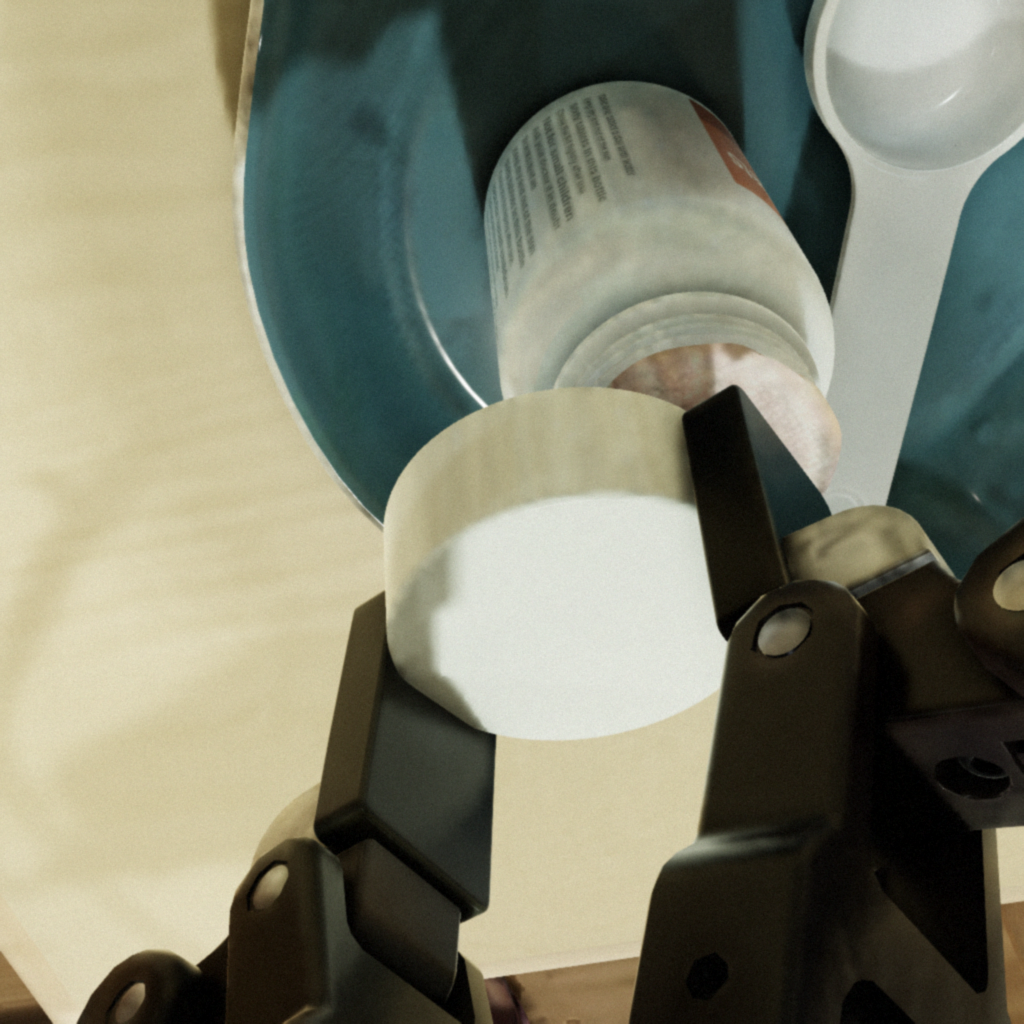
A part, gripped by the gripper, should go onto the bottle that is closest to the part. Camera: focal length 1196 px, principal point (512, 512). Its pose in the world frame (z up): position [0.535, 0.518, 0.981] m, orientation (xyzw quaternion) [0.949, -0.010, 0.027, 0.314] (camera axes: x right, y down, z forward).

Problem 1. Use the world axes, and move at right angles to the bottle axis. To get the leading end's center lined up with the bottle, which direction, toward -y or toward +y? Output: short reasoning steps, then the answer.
Move to the right ≈ 18.5 mm, along [0.97, 0.25, 0.00]
Move further from the camera ≈ 6.2 mm, along [0.25, -0.97, 0.00]
y: 18.5 × 0.25 + 6.2 × -0.97 = -1.4 mm
Final answer: -y
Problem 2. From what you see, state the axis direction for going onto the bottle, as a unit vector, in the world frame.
[0.00, 0.00, -1.00]
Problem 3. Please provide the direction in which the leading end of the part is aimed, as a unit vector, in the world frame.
[-0.03, 0.15, -0.99]
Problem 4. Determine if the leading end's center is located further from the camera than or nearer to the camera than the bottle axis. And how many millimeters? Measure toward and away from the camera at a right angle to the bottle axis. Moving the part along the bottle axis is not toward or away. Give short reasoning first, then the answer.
Leading end at (564, 525), bottle at (700, 463)
Gap along the axis ≈ 14.3 mm
Pushed straight on, it lands at (554, 459)
Its miss has a component of 38.2 px nearer to the camera
Scale that way ≈ 6.17 px/mm
Offset = 38.2 / 6.17 = 6.2 mm
Final answer: 6.2 mm nearer
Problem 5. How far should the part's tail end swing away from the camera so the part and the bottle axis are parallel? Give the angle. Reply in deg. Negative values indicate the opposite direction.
-9
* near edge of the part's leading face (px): (523, 392)
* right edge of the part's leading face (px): (743, 484)
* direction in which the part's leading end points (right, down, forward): [-0.09, -0.71, 0.70]
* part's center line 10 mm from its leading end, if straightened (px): (572, 577)
